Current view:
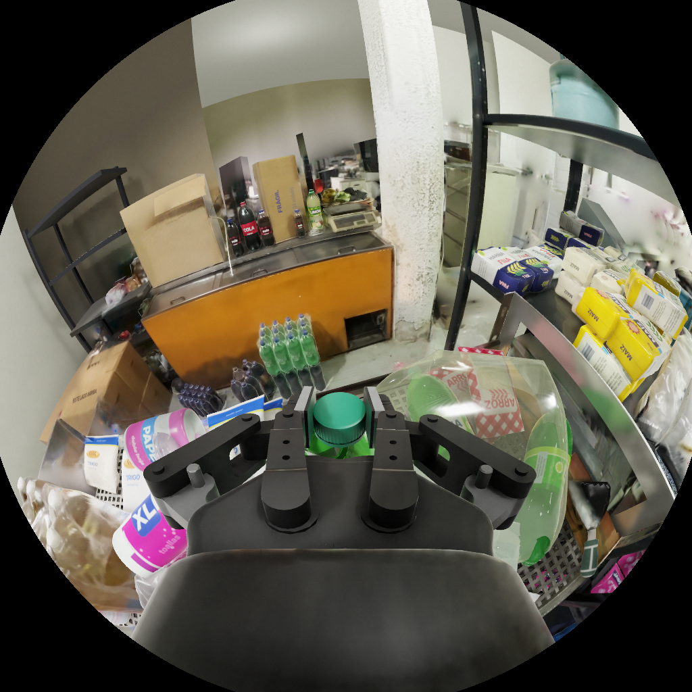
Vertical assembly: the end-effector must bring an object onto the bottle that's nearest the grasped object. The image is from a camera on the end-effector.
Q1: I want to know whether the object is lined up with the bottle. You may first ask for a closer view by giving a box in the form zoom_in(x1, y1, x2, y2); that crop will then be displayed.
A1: zoom_in(270, 360, 400, 490)
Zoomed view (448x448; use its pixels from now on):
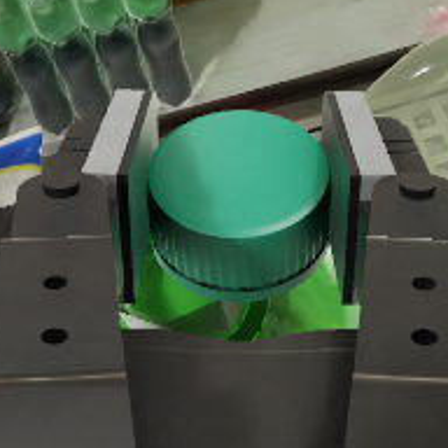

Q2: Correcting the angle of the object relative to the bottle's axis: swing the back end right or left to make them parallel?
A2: Left

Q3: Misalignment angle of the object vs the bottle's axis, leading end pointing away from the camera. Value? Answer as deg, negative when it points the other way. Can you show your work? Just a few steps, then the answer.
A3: Leading end at (240, 231)
10 mm back along its center line: (239, 193)
If it were straight, that would be at (233, 203)
The difference has a component of 9.0 px farther from the camera
At about 5.08 px/mm, that's 9.0 / 5.08 = 1.8 mm
Its back end leans asin(1.8 / 10) = 10° that way, so its leading end points closer to the camera
So: -10

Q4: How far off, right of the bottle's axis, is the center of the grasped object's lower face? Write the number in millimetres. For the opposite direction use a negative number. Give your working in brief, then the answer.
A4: Leading end at (240, 231), bottle at (170, 262)
Gap along the axis ≈ 5.8 mm
Pushed straight on, it lands at (244, 246)
Its miss has a component of 75.2 px right
Scale that way ≈ 5.5 px/mm
Offset = 75.2 / 5.5 = 13.7 mm
So: 13.7
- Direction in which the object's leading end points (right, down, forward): [0.01, 0.86, 0.51]
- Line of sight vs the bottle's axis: 28°
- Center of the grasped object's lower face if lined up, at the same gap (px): (164, 248)
